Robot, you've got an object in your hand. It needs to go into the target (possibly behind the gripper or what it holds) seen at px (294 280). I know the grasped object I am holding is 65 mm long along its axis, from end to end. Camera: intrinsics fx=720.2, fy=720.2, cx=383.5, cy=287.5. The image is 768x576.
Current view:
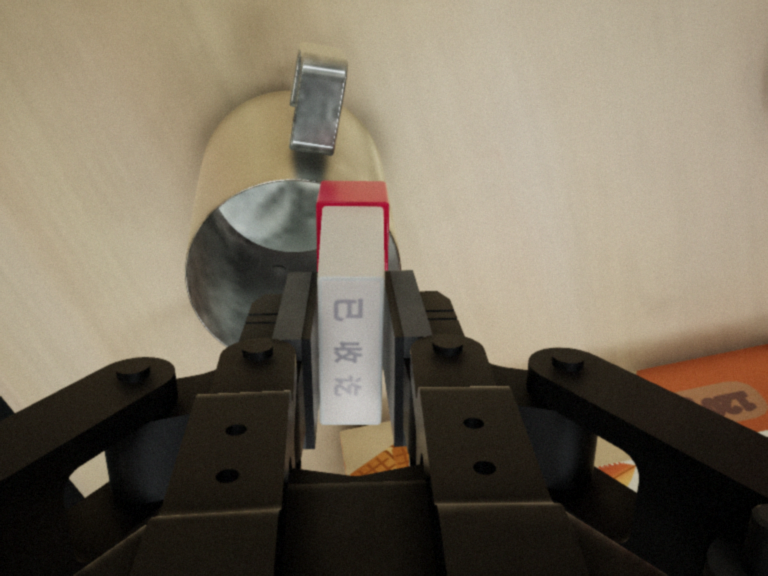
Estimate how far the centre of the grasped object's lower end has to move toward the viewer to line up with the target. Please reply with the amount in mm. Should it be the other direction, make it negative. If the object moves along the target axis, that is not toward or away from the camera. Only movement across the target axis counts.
-10.9
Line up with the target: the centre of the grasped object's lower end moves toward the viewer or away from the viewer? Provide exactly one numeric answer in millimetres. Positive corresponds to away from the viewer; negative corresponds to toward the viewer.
+10.9
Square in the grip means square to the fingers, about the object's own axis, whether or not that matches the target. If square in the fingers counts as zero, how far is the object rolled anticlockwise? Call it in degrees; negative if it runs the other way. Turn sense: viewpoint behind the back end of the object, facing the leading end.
-1
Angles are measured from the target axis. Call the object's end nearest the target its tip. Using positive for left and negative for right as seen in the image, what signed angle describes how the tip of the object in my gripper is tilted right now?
-4°
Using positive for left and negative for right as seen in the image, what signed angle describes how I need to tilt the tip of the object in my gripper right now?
4°
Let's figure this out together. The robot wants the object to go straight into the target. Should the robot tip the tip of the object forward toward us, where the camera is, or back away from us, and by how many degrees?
Forward toward us, 8 degrees.
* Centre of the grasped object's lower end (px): (353, 247)
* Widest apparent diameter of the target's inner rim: 211 px
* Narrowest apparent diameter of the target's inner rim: 183 px
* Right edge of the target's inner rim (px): (399, 271)
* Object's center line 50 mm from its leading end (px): (351, 322)
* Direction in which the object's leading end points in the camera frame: [-0.03, -0.37, 0.93]
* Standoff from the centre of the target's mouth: 3.6 mm
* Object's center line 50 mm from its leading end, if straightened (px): (370, 349)
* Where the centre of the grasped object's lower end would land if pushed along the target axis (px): (352, 241)
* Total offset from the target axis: 20.4 mm
